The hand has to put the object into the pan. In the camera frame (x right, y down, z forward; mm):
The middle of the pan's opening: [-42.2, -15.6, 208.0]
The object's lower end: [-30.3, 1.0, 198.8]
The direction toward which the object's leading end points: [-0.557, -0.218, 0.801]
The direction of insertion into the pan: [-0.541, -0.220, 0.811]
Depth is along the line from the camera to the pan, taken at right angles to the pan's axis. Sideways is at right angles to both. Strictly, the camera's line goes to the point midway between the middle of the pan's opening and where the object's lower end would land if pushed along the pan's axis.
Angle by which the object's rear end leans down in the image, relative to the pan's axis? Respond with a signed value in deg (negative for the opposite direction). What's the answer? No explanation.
-1
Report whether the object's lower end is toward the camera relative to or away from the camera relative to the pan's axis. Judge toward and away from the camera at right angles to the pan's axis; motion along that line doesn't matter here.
away
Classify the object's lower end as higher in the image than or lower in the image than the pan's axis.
lower
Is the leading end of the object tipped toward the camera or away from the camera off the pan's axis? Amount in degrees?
1° toward
